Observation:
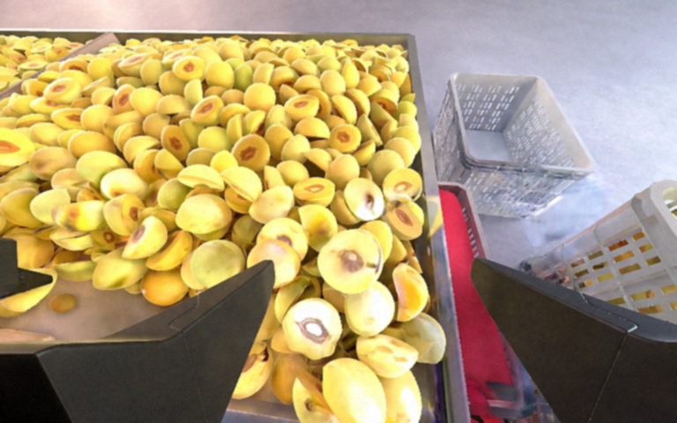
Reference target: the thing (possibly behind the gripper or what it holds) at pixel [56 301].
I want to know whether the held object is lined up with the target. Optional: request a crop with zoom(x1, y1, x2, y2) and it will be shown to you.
zoom(0, 230, 120, 350)
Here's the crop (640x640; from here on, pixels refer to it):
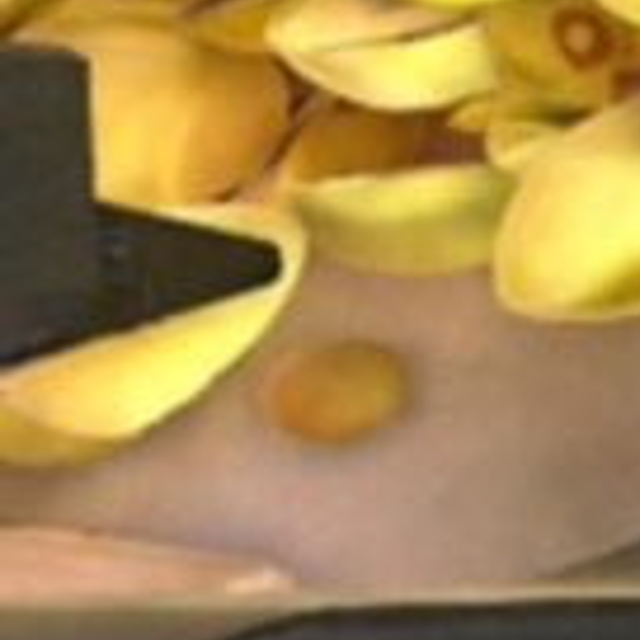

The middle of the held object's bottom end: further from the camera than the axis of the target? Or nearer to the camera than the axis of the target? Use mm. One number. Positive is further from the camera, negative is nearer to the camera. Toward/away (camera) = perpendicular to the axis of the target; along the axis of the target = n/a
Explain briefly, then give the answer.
Leading end at (194, 317), target at (300, 379)
Gap along the axis ≈ 35.2 mm
Pushed straight on, it lands at (328, 349)
Its miss has a component of 3.0 px nearer to the camera
Scale that way ≈ 2.91 px/mm
Offset = 3.0 / 2.91 = 1.0 mm
Answer: -1.0

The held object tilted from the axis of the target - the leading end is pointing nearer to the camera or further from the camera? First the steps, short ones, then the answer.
If it were straight, the held object would be seen about 54° from end-on
It's seen about 68° from end-on
Its back end leans 68 - 54 = 14° further from the camera, so its leading end points nearer to the camera
Answer: nearer

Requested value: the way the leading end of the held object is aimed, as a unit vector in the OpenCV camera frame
[0.27, 0.57, 0.77]
